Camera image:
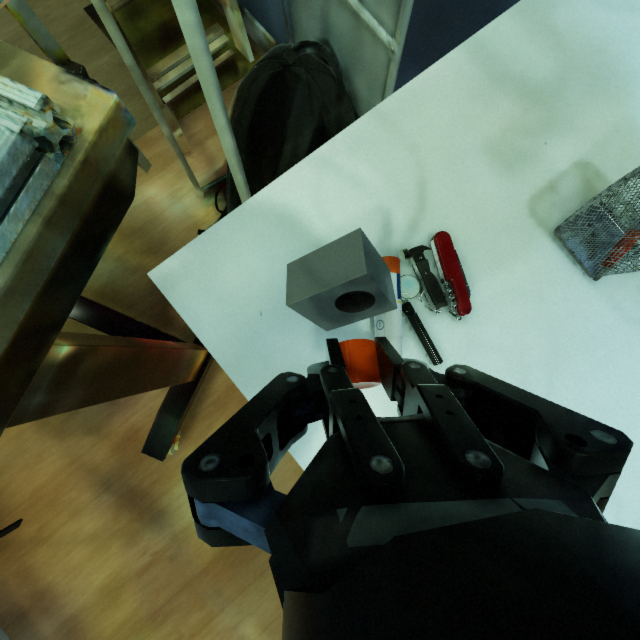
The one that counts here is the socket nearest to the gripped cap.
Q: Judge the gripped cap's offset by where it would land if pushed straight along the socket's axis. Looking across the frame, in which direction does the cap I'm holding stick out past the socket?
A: To the left.
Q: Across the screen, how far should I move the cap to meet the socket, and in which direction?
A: 3.4 mm to the right
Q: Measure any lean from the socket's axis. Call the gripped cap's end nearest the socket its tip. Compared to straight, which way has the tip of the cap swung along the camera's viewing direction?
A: Toward the camera
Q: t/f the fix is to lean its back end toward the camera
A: true
